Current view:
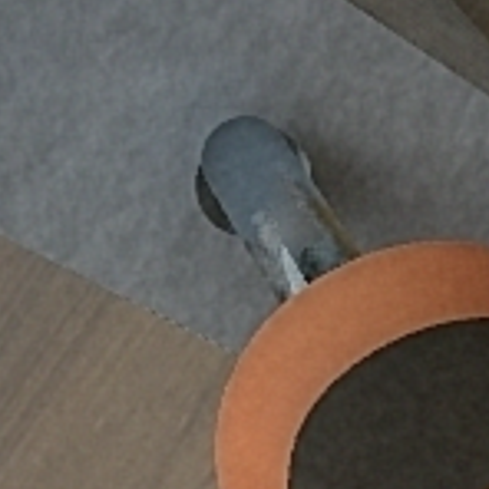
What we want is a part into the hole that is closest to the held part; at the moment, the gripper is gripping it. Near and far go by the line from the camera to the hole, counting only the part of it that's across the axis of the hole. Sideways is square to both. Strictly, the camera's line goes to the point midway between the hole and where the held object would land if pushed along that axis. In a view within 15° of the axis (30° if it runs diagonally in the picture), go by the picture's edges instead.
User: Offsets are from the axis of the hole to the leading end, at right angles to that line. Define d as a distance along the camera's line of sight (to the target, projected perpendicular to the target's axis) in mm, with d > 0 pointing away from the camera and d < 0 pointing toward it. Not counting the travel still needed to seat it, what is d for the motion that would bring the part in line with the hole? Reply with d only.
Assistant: 3.5
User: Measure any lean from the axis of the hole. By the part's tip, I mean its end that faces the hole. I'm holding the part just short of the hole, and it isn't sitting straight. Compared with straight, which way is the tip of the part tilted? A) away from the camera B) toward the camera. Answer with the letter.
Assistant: B
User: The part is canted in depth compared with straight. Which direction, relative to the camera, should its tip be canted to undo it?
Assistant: Away from the camera
